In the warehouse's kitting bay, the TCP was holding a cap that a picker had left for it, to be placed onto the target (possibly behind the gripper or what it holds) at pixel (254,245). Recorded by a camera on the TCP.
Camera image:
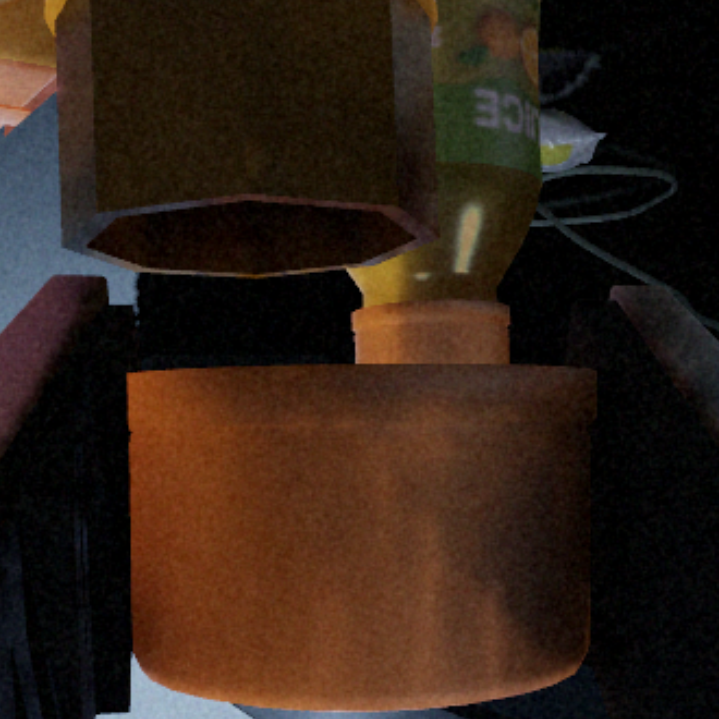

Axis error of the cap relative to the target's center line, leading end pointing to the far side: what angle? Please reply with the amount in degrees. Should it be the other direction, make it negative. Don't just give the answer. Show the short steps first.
If it were straight, the cap would be seen about 85° from end-on
It's seen about 88° from end-on
Its rear end leans 88 - 85 = 3° to the far side, so its leading end points to the near side
=> -3
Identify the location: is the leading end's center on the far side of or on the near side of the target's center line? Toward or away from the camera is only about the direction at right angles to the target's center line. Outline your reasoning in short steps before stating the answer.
Leading end at (358, 375), target at (254, 245)
Gap along the axis ≈ 9.4 mm
Pushed straight on, it lands at (353, 233)
Its miss has a component of 9.2 px to the near side
Scale that way ≈ 3.12 px/mm
Offset = 9.2 / 3.12 = 2.9 mm
=> Near side
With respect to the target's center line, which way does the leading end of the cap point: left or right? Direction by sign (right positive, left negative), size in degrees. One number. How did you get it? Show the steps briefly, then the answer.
Leading end at (358, 375)
10 mm back along its center line: (359, 525)
If it were straight, that would be at (363, 526)
The difference has a component of 3.0 px left
At about 15.07 px/mm, that's 3.0 / 15.07 = 0.2 mm
Its rear end leans asin(0.2 / 10) = 1° that way, so its leading end points right
=> +1
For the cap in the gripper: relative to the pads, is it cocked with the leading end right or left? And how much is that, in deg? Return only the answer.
Left, 2°
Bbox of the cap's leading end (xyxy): [119, 363, 594, 382]
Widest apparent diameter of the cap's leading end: 475 px
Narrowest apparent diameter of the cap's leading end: 18 px
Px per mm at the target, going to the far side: 3.1
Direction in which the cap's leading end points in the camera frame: [-0.01, -1.00, -0.03]
